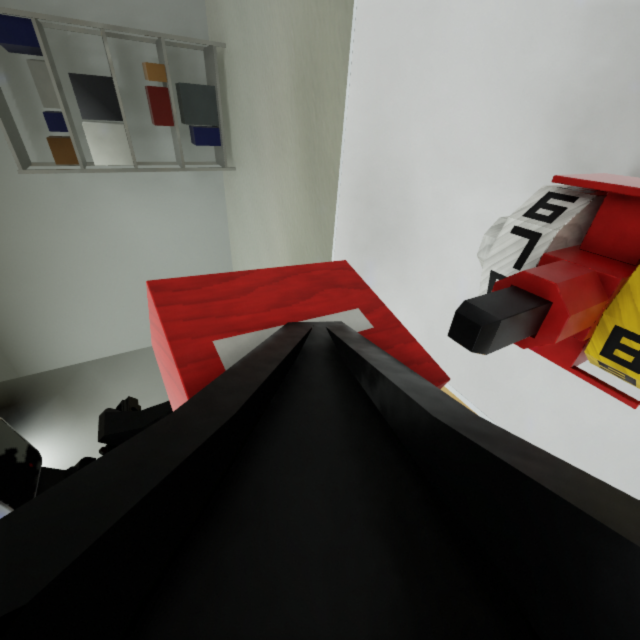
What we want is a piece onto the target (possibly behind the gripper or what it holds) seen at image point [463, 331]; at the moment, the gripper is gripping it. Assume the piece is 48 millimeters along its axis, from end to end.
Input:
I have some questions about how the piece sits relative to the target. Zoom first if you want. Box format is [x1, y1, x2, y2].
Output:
[280, 280, 540, 540]
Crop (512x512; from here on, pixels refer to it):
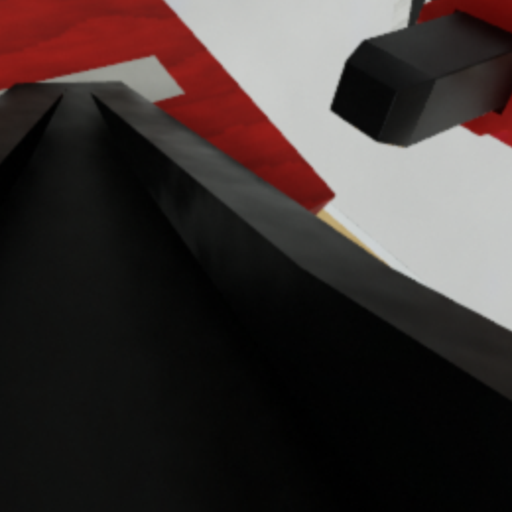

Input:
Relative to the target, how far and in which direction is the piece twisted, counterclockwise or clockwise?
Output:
It's twisted 13° clockwise.

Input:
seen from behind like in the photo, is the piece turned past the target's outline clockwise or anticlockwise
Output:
clockwise

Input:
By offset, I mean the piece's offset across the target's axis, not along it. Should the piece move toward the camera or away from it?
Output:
toward

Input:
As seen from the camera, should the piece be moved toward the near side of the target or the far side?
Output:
near

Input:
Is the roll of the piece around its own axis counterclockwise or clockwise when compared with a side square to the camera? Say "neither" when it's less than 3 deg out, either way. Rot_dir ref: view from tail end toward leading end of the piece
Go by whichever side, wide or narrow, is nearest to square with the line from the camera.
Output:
Counterclockwise

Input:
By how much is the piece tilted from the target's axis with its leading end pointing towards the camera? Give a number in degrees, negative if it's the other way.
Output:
-8
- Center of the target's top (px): [360, 100]
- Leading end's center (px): [186, 111]
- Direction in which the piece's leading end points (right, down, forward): [0.81, -0.19, 0.56]
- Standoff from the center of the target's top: 25.7 mm
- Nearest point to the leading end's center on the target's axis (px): [221, 150]
